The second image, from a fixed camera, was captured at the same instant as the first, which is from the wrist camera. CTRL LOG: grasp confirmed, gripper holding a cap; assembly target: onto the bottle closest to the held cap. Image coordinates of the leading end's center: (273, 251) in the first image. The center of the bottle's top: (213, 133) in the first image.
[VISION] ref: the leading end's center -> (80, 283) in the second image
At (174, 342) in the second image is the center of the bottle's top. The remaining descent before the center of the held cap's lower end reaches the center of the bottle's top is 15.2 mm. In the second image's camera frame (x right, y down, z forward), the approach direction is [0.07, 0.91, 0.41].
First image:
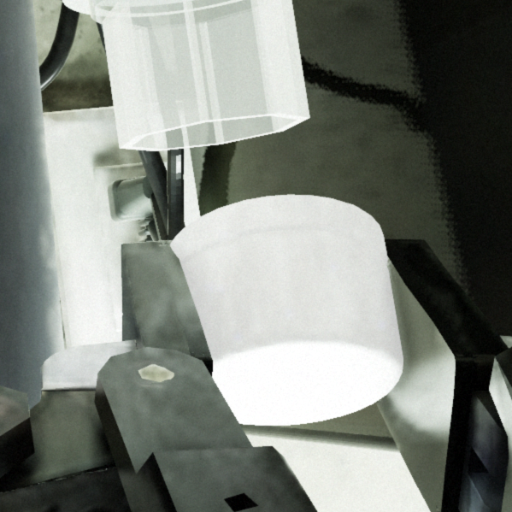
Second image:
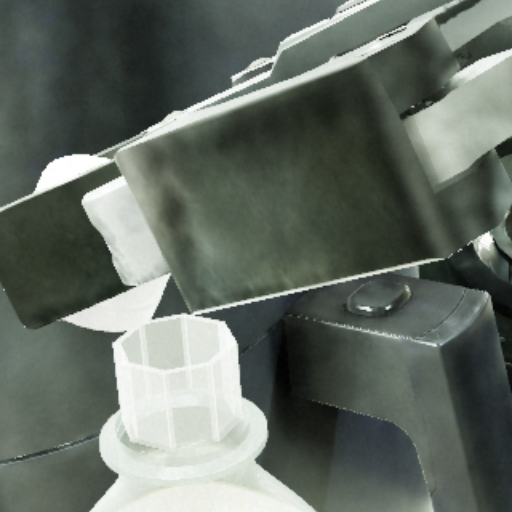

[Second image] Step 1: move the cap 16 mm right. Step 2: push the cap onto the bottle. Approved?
No. Swing the cap's back end 27 degrees left and 7 degrees farther from the camera, pivoting on its leading end. Then make that move, and push it straight on.
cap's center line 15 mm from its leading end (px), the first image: (287, 352)
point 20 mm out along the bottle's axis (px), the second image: (164, 247)
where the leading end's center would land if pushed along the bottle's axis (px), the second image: (89, 355)
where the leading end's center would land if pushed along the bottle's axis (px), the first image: (256, 141)
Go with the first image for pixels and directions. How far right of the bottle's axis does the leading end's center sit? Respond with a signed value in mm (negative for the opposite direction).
5
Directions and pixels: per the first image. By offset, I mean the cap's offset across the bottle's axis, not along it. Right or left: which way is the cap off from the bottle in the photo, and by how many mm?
Right, 5 mm
